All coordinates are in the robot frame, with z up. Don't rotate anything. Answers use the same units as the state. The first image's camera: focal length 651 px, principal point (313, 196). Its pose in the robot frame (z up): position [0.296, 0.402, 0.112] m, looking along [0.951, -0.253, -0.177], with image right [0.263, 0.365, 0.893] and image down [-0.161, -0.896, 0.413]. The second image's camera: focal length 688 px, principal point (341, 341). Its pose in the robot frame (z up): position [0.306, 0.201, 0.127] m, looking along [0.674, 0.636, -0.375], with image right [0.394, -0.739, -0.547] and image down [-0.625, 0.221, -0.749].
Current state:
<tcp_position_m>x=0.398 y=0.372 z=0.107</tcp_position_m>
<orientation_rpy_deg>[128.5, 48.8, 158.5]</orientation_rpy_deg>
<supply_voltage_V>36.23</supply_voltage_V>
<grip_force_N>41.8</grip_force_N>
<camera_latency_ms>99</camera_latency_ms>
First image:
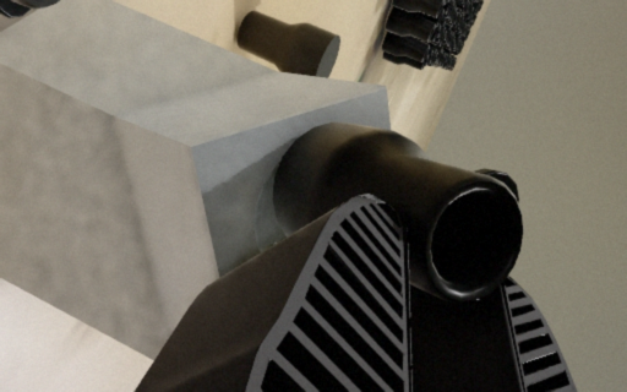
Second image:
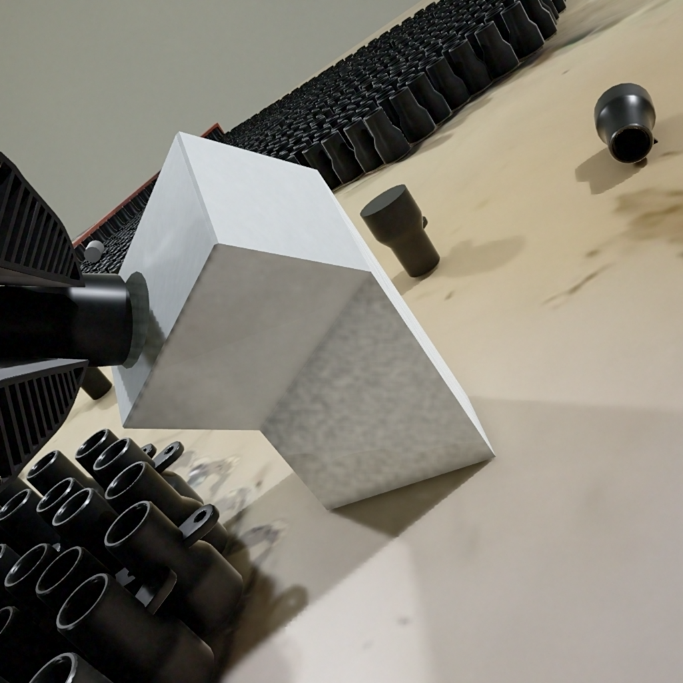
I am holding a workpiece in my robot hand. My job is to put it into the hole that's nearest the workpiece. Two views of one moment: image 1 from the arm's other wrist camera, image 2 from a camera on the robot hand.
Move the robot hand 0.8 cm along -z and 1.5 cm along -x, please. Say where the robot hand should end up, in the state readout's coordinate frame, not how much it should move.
x=0.383 y=0.372 z=0.099

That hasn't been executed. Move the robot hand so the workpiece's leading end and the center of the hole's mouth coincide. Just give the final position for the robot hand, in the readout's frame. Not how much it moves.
x=0.398 y=0.366 z=0.105
